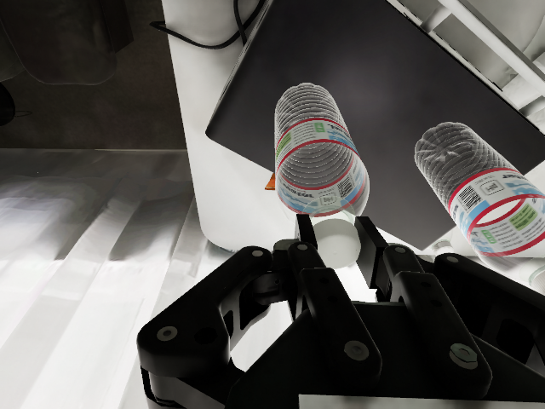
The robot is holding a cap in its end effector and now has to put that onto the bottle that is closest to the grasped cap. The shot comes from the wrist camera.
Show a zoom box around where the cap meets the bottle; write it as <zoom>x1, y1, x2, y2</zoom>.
<zoom>270, 190, 370, 290</zoom>
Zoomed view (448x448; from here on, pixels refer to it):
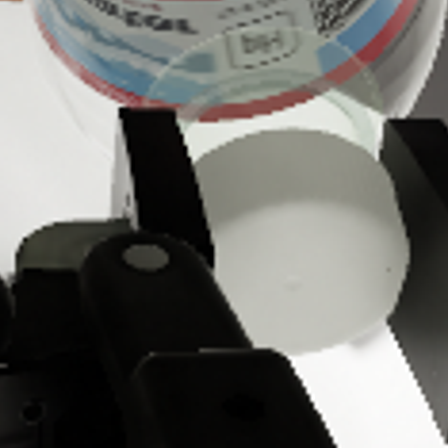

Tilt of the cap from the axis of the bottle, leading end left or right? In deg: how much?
0°

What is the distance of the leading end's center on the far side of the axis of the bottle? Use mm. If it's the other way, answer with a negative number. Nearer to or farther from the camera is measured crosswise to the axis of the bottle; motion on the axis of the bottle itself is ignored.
-3.5

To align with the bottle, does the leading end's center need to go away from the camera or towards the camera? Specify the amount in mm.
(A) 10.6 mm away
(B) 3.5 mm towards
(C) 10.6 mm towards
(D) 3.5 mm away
D
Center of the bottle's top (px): [267, 161]
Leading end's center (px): [278, 215]
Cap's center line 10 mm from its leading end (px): [291, 276]
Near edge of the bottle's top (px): [250, 78]
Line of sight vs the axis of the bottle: 43°
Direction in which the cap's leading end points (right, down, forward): [0.01, -0.61, 0.79]
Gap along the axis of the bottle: 13.3 mm
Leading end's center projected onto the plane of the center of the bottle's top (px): [263, 142]
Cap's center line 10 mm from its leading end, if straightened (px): [291, 276]
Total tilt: 0°
